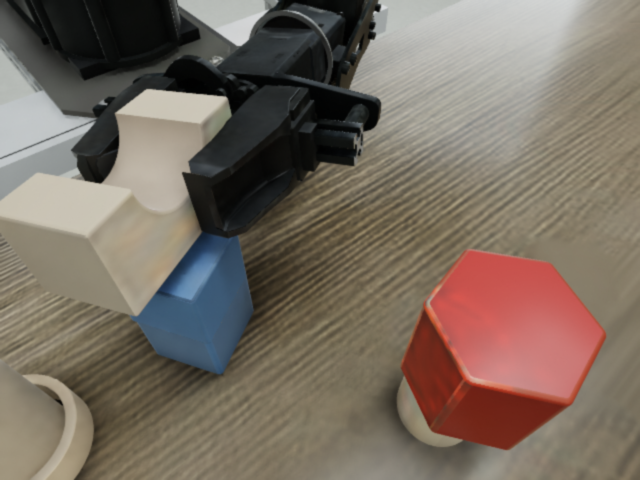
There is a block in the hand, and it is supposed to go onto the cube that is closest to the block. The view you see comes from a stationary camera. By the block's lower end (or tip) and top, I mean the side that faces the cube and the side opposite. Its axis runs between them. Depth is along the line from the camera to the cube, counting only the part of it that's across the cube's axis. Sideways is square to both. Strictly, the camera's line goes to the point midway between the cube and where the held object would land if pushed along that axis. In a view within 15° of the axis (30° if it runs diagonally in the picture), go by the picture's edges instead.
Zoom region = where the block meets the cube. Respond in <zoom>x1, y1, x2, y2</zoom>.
<zoom>30, 20, 350, 340</zoom>
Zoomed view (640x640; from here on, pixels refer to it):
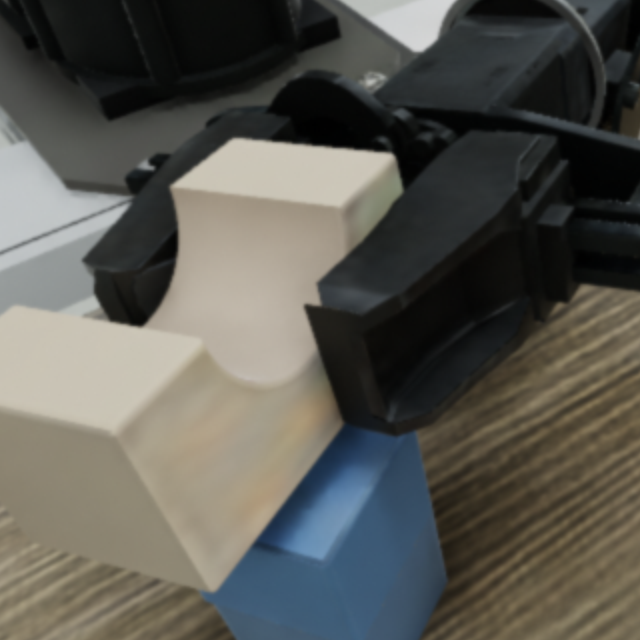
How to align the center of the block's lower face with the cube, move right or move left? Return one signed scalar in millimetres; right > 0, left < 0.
1.5
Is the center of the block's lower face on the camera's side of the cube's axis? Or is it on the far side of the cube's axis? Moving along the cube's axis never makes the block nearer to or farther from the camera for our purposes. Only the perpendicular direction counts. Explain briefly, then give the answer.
Lower end at [255, 415], cube at [286, 462]
Gap along the axis ≈ 5.9 mm
Pushed straight on, it lands at [266, 440]
Its miss has a component of 27.9 px away from the camera
Scale that way ≈ 4.88 px/mm
Offset = 27.9 / 4.88 = 5.7 mm
So: Far side
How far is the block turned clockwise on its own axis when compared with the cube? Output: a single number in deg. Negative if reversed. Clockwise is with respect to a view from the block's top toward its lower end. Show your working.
Across its lower end, its midline runs from [120, 570] to [356, 300]
Matched to the cube, that would run from [124, 571] to [352, 300]
So it's rolled about 1° clockwise
So: 1
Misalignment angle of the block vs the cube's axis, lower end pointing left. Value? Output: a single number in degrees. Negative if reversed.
-1
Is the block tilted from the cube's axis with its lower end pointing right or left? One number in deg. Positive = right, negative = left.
1
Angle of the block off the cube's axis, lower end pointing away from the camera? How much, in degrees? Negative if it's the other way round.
-9
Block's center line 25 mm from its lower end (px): [193, 275]
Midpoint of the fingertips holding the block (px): [236, 358]
